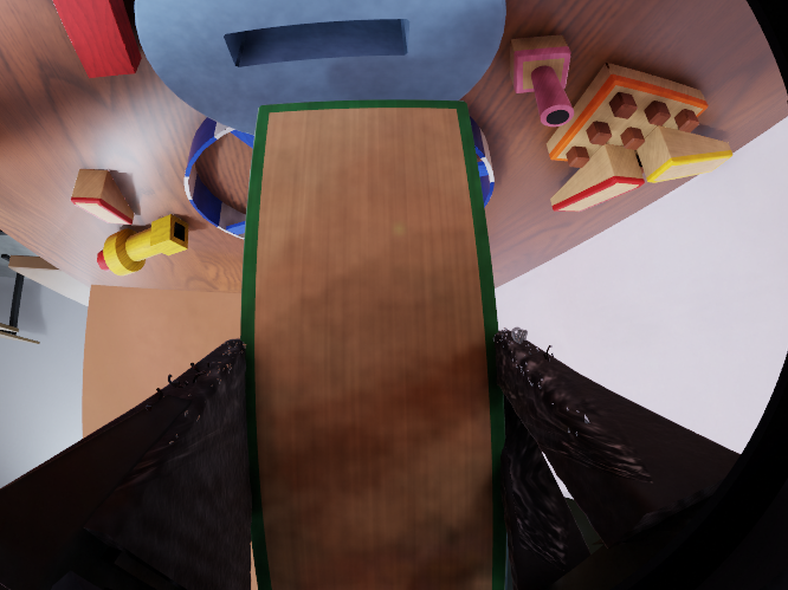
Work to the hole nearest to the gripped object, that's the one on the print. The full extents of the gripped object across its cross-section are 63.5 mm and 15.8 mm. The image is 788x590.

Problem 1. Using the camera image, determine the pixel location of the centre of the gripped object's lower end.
[362, 113]
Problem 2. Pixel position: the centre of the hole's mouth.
[316, 41]
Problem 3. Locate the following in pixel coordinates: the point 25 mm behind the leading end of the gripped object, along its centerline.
[364, 183]
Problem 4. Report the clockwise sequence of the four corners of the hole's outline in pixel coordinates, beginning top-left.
[222, 34], [410, 19], [407, 55], [235, 67]
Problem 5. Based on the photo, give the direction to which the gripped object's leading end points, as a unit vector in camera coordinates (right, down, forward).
[-0.04, -0.96, 0.29]
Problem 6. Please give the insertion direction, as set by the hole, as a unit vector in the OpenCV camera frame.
[-0.04, -0.94, 0.33]
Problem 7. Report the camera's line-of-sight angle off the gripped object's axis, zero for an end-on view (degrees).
53
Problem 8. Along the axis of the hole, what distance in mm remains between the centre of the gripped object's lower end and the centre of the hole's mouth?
31.8 mm
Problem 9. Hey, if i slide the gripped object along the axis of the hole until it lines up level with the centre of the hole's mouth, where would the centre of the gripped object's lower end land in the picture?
[361, 47]
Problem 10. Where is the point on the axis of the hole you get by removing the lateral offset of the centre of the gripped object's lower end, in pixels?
[310, 107]
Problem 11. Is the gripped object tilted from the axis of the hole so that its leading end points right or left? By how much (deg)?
0°
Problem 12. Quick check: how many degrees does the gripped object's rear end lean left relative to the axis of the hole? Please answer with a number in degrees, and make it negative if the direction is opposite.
0
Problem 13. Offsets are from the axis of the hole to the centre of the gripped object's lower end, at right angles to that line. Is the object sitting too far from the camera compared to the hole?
Yes
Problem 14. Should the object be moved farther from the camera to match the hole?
No
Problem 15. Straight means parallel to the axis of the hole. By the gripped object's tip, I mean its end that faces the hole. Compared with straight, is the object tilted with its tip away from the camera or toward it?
It's tilted with its tip toward the camera.
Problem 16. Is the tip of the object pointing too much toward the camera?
Yes
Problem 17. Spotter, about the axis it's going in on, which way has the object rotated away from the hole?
Clockwise
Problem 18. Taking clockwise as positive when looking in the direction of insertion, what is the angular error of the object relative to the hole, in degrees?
2°
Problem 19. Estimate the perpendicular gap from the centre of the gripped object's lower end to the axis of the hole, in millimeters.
16.5
